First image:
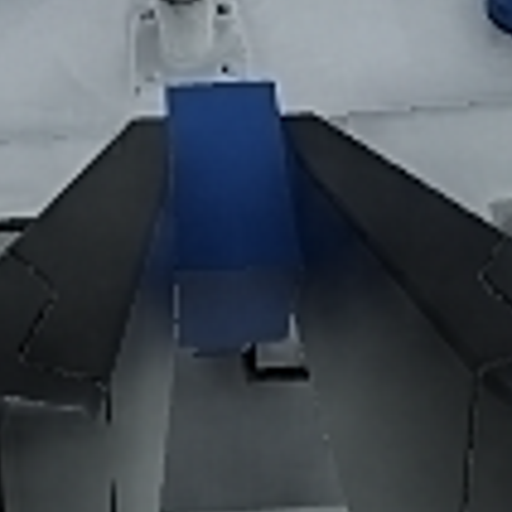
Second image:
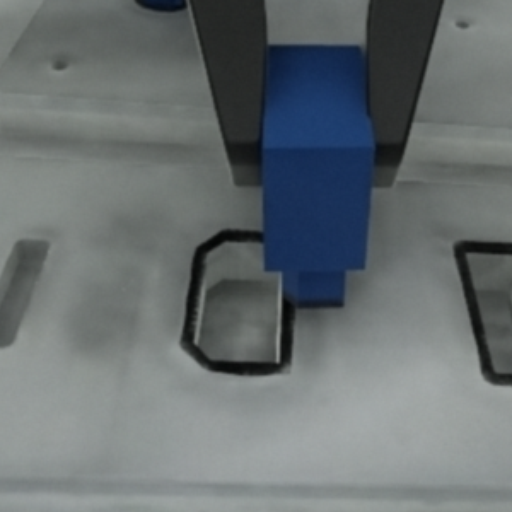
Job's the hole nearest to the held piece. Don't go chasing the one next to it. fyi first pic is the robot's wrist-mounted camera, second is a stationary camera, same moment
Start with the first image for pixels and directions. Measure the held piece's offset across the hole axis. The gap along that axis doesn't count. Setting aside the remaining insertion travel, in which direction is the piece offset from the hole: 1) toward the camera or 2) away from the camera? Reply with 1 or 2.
1
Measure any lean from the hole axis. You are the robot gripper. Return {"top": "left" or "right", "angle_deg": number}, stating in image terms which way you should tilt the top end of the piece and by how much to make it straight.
{"top": "left", "angle_deg": 4.5}
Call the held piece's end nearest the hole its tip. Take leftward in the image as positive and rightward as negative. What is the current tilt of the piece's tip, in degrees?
4.5°
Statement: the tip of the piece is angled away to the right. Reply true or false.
false
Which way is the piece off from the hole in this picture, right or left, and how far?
Left, 9 mm
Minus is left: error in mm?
-9 mm
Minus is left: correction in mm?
9 mm
